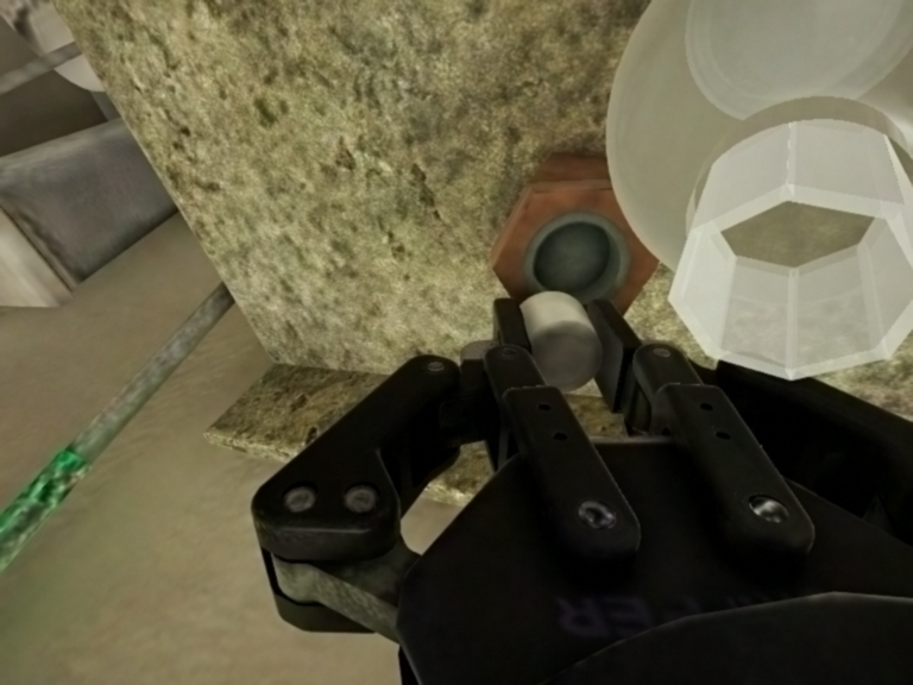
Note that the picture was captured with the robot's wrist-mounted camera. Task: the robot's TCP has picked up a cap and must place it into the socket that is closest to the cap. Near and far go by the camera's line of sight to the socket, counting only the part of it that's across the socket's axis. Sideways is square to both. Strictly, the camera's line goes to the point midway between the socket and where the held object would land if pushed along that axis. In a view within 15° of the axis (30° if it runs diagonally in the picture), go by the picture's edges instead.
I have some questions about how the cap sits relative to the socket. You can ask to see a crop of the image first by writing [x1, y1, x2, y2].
[400, 180, 660, 440]
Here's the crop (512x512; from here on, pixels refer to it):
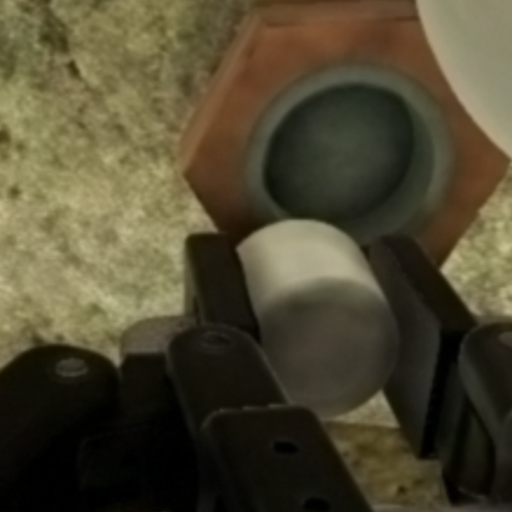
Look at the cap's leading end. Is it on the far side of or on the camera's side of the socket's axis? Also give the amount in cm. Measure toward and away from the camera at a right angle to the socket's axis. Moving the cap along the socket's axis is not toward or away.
1.24 cm to the far side
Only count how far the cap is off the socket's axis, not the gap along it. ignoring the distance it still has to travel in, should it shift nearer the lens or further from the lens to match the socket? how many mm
nearer the lens, 12.4 mm
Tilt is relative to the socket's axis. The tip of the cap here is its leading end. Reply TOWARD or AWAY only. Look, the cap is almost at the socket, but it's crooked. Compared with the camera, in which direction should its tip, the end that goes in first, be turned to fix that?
AWAY
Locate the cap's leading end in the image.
(293, 289)
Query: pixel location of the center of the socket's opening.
(347, 168)
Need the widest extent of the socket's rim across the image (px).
177
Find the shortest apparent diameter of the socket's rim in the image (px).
161
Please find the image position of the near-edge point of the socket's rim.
(312, 93)
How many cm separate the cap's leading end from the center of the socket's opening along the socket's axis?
0.90 cm
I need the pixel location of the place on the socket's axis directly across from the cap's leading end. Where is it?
(357, 182)
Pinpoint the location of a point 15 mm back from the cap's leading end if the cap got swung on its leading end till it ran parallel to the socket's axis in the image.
(306, 324)
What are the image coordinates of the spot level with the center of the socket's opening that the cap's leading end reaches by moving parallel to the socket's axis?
(287, 271)
